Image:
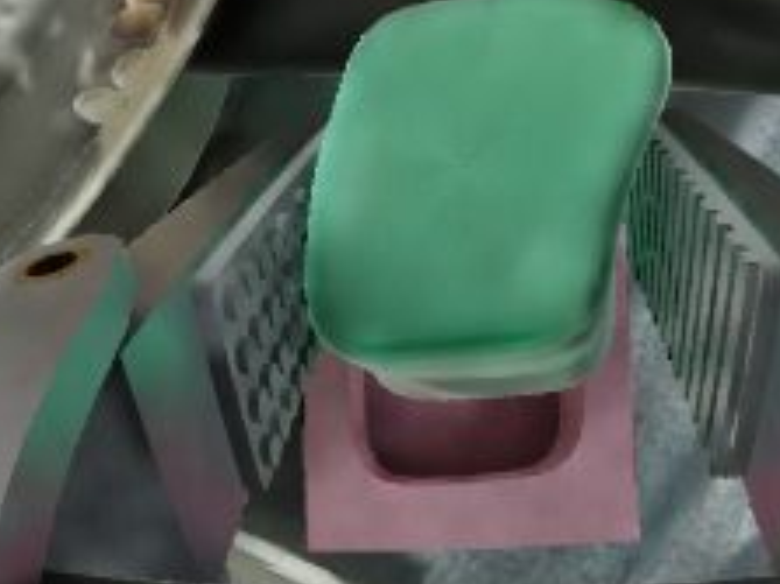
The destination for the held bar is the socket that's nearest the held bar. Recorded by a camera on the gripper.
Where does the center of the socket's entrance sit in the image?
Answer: (469, 345)
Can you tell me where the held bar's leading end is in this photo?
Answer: (490, 252)
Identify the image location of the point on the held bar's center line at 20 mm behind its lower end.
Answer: (488, 219)
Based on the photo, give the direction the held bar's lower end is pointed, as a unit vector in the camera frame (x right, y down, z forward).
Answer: [-0.01, 0.11, 0.99]
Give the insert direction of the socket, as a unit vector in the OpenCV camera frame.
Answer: [-0.09, 0.14, 0.99]
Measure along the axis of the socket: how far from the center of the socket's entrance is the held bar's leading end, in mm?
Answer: Unclear when looking along the axis: probably 15 to 30 mm. A side view would settle it.
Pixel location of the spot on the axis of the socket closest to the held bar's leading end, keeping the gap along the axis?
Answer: (474, 329)
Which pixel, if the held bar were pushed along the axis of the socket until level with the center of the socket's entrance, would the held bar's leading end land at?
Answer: (482, 279)
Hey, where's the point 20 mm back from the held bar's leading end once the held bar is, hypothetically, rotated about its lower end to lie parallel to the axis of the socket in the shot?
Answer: (500, 214)
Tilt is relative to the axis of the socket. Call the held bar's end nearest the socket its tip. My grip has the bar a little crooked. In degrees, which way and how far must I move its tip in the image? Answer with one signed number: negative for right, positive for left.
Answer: 4.8°
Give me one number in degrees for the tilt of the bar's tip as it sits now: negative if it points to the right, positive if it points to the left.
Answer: -4.8°
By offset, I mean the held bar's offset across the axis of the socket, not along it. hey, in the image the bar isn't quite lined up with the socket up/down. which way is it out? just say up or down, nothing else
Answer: up
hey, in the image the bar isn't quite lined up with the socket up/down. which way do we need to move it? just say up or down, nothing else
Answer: down
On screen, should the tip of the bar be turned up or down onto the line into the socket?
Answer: down
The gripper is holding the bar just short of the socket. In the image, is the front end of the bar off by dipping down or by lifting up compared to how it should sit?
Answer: up
